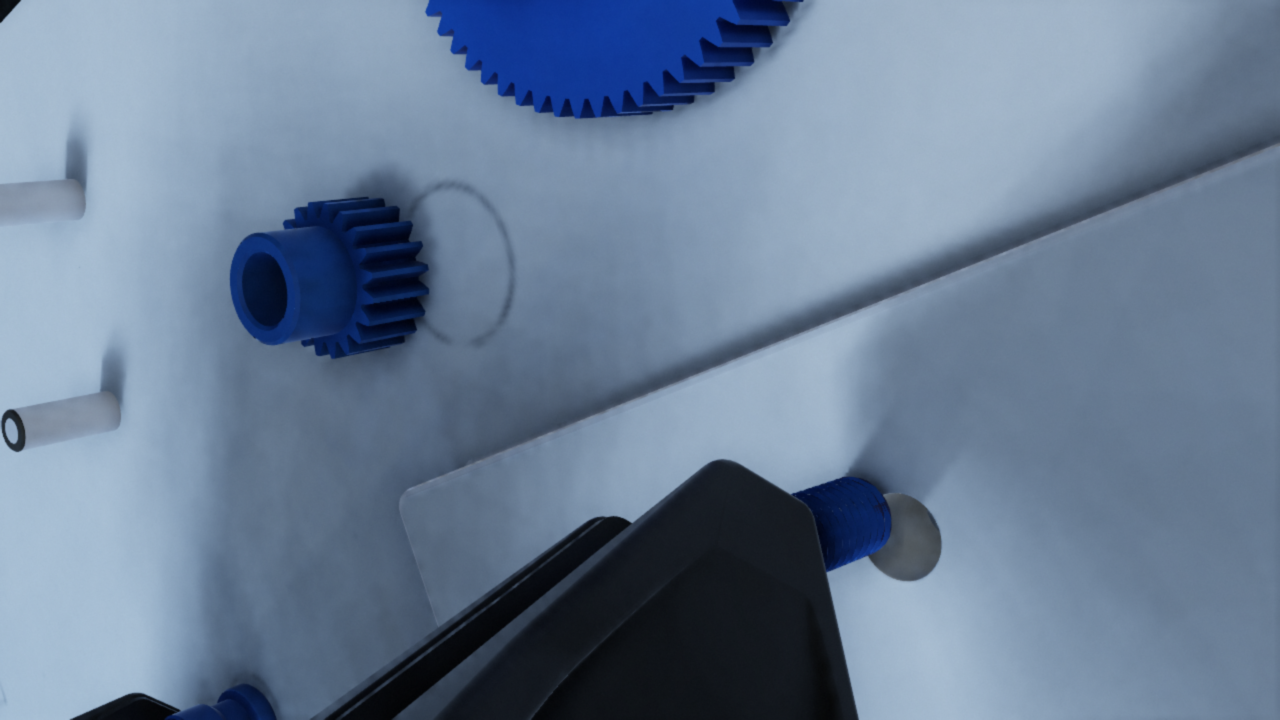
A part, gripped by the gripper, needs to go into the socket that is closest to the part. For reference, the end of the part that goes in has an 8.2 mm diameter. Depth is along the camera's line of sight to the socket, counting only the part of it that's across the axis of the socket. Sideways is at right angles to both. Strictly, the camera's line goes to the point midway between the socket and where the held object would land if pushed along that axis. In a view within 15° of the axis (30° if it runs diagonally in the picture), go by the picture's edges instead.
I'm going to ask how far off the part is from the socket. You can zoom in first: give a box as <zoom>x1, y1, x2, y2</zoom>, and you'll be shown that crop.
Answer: <zoom>750, 370, 980, 600</zoom>
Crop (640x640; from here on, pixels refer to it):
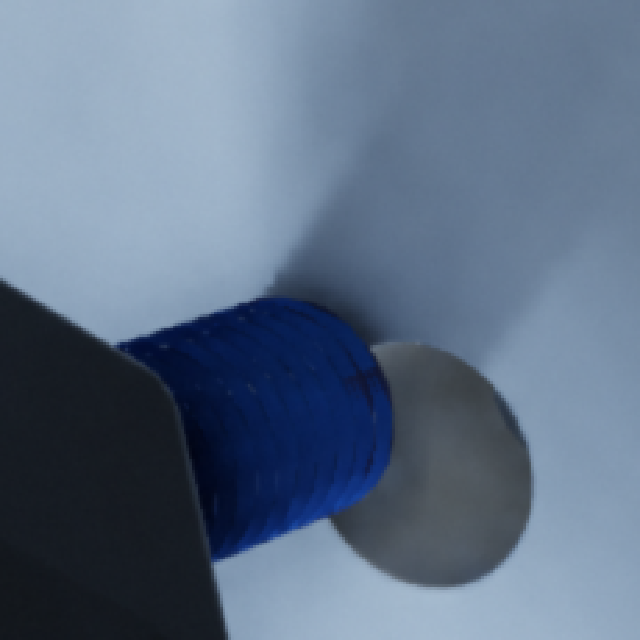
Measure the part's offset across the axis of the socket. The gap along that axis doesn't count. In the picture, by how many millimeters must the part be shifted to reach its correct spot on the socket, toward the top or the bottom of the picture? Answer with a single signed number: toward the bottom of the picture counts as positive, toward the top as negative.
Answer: +3.9 mm
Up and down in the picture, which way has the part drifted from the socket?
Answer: Up
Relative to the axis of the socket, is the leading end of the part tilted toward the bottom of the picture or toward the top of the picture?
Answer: Down
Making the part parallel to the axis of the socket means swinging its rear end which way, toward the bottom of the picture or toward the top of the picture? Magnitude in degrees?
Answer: 3 degrees down
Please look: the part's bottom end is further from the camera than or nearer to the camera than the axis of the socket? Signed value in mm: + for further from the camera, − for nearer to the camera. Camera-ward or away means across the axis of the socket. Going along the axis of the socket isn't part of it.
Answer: +2.1
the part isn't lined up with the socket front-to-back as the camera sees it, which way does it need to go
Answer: forward, toward the camera
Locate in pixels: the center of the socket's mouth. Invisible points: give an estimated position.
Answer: x=417, y=466
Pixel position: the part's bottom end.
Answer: x=298, y=405
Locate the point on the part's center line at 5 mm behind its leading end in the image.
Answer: x=224, y=432
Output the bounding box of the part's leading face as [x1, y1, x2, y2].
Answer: [203, 293, 397, 516]
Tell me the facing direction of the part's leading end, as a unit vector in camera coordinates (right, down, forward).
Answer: [0.65, -0.11, 0.75]
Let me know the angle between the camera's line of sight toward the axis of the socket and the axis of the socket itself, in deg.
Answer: 33
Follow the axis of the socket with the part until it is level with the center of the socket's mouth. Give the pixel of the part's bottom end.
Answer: x=324, y=392
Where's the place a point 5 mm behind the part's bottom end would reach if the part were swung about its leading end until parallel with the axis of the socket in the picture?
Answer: x=226, y=439
